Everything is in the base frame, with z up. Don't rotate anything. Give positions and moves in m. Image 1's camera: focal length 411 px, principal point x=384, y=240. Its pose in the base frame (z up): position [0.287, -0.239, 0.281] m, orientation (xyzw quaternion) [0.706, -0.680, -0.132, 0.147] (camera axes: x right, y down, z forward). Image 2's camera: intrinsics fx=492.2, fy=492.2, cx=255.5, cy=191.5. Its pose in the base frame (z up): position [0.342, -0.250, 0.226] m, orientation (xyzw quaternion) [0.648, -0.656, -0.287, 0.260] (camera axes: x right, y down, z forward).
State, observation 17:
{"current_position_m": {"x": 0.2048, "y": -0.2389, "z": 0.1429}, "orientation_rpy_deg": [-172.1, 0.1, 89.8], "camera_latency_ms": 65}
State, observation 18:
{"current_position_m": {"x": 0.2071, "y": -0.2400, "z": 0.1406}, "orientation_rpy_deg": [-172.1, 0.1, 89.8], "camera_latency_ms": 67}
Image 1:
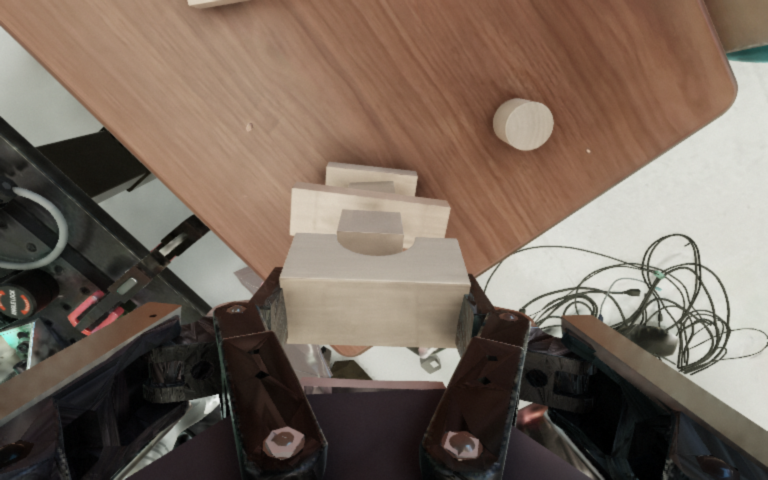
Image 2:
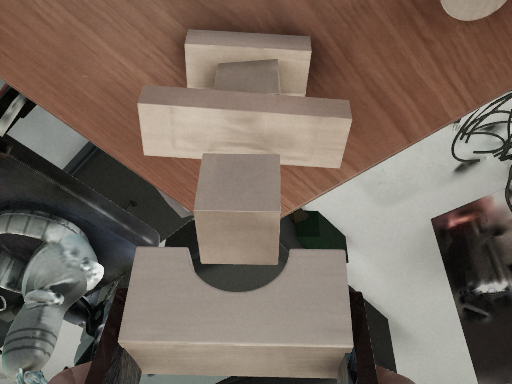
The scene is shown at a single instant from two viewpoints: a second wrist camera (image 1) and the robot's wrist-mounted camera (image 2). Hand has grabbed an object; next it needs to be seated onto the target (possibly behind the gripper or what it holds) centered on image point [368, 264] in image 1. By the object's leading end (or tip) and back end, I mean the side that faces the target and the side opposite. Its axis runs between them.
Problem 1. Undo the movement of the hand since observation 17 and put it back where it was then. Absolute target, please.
{"x": 0.2048, "y": -0.2389, "z": 0.1429}
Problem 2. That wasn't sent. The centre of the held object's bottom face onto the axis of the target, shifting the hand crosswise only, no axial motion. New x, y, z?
{"x": 0.1991, "y": -0.2373, "z": 0.1406}
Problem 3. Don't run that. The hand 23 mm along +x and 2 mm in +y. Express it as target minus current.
{"x": 0.0230, "y": 0.0020, "z": 0.0000}
